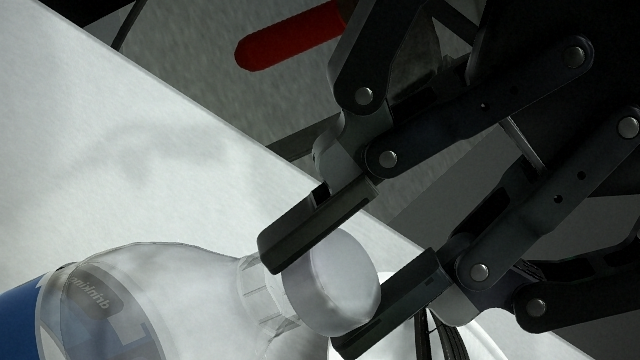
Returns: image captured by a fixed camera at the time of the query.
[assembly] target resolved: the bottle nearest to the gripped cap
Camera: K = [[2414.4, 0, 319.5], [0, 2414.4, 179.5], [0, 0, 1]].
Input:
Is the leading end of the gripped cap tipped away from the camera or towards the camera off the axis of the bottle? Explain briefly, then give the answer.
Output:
If it were straight, the gripped cap would be seen about 63° from end-on
It's seen about 55° from end-on
Its back end leans 63 - 55 = 8° towards the camera, so its leading end points away from the camera
Answer: Away

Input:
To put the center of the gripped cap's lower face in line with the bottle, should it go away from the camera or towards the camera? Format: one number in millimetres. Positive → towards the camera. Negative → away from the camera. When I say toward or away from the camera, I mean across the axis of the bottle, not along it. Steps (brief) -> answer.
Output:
Leading end at (315, 289), bottle at (287, 284)
Gap along the axis ≈ 7.5 mm
Pushed straight on, it lands at (294, 298)
Its miss has a component of 0.7 px away from the camera
Scale that way ≈ 1.63 px/mm
Offset = 0.7 / 1.63 = 0.4 mm
Answer: 0.4

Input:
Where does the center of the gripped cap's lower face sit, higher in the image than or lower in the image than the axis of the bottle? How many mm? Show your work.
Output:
Leading end at (315, 289), bottle at (287, 284)
Gap along the axis ≈ 7.5 mm
Pushed straight on, it lands at (294, 298)
Its miss has a component of 15.6 px down in the image
Scale that way ≈ 3.55 px/mm
Offset = 15.6 / 3.55 = 4.4 mm
Answer: 4.4 mm lower
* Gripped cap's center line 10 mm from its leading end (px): (341, 275)
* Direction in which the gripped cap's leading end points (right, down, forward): [-0.72, 0.41, 0.56]
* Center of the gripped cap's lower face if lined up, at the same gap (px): (309, 275)
